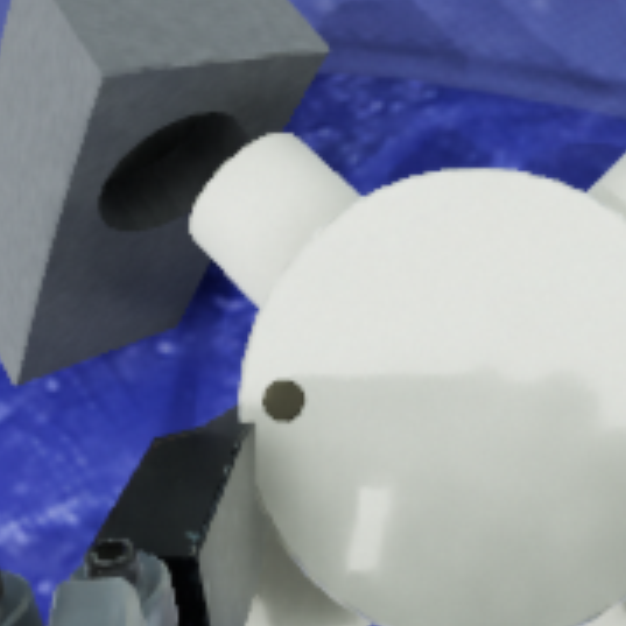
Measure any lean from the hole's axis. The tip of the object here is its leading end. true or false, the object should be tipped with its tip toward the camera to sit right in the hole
false
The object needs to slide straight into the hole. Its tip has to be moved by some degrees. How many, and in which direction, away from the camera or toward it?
4 degrees, away from the camera.
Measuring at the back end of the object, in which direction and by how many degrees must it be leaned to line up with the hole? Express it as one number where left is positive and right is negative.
+9°
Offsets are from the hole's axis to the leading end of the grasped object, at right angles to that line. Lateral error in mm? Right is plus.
8.6 mm
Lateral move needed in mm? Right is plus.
-8.6 mm
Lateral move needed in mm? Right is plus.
-8.6 mm
